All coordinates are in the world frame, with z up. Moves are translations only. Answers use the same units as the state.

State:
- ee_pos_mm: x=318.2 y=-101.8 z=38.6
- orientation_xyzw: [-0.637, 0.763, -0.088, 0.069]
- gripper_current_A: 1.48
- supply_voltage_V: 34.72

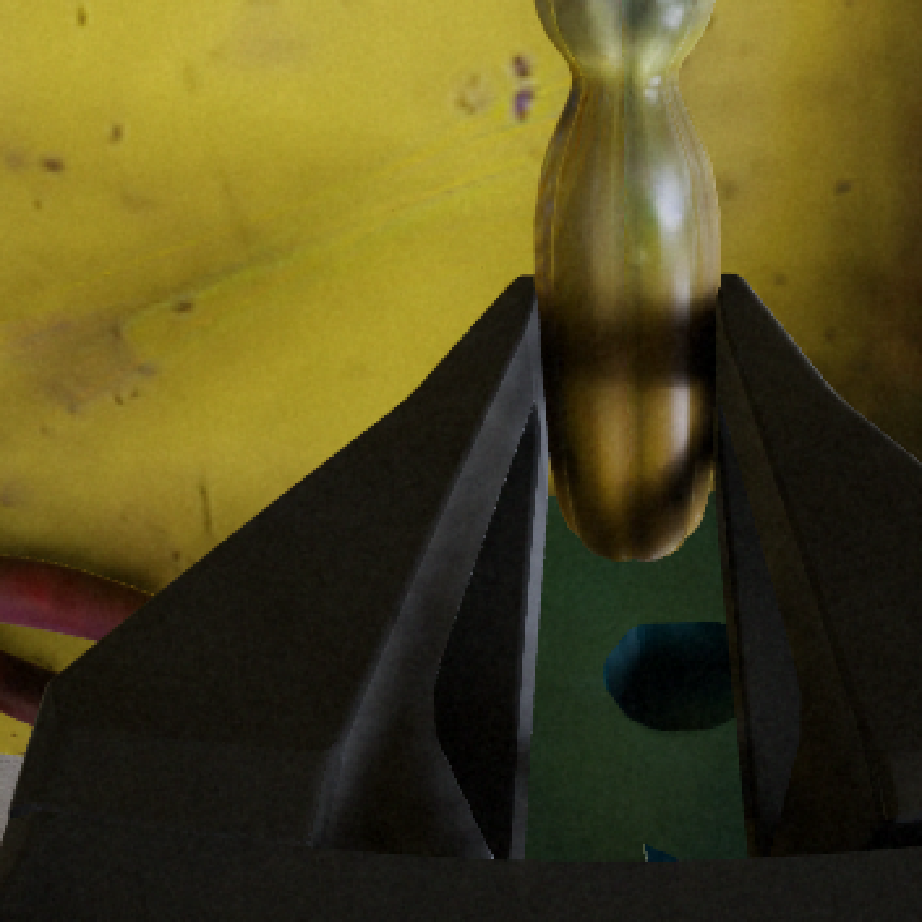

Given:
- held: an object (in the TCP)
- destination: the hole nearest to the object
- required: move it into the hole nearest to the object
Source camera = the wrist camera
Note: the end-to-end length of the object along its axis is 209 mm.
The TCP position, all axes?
x=318.2 y=-101.8 z=38.6
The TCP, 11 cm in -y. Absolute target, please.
x=318.2 y=-211.8 z=38.6
